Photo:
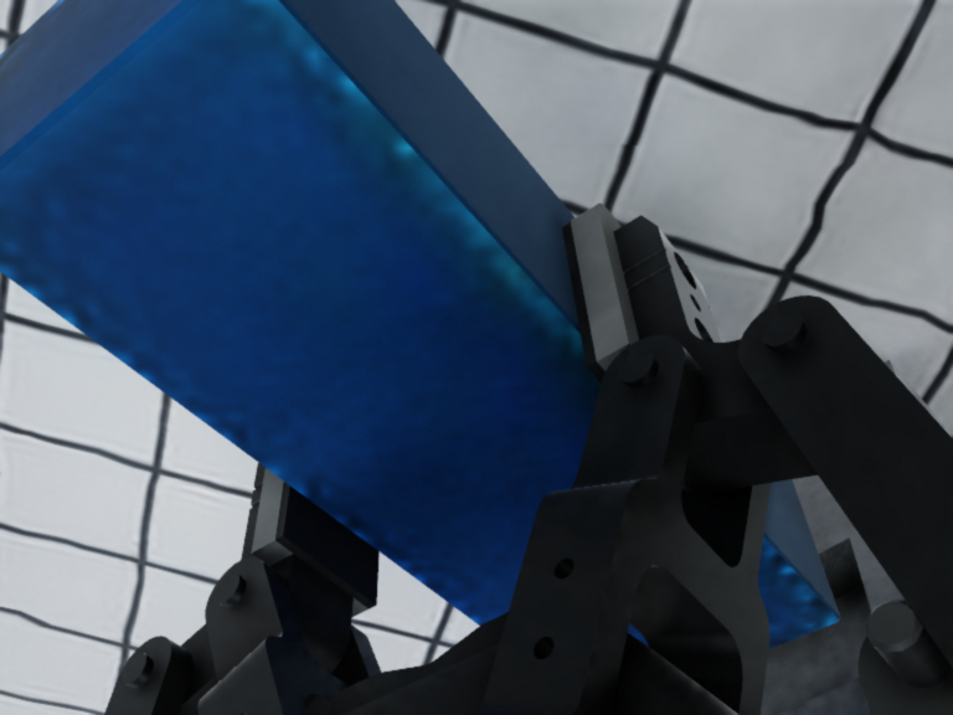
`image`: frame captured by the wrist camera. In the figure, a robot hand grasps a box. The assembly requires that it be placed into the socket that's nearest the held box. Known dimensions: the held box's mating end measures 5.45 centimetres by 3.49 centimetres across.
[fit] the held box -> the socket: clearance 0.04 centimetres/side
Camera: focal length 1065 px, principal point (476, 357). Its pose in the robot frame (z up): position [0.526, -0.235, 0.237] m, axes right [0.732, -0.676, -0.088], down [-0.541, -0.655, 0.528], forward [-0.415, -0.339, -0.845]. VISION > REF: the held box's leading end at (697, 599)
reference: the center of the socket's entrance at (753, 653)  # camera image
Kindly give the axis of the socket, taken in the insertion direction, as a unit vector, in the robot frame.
[0.00, -1.00, 0.00]

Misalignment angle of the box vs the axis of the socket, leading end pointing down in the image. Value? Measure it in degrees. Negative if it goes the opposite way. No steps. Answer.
0

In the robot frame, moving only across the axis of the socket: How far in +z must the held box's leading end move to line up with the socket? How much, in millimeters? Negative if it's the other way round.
-0.1

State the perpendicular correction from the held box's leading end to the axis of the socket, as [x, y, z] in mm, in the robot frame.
[-0.2, 0.0, -0.1]

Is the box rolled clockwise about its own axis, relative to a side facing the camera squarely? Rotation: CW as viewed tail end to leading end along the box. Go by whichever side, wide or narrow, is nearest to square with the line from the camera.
Yes

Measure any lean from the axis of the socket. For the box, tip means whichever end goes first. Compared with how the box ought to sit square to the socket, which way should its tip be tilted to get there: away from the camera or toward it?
Toward it

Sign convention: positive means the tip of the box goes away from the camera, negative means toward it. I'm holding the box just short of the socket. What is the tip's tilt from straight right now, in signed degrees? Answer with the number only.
15

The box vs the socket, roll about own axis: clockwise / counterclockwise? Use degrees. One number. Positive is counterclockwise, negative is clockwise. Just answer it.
0
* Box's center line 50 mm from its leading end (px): (568, 479)
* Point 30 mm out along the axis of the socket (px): (667, 571)
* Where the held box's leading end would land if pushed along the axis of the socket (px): (754, 653)
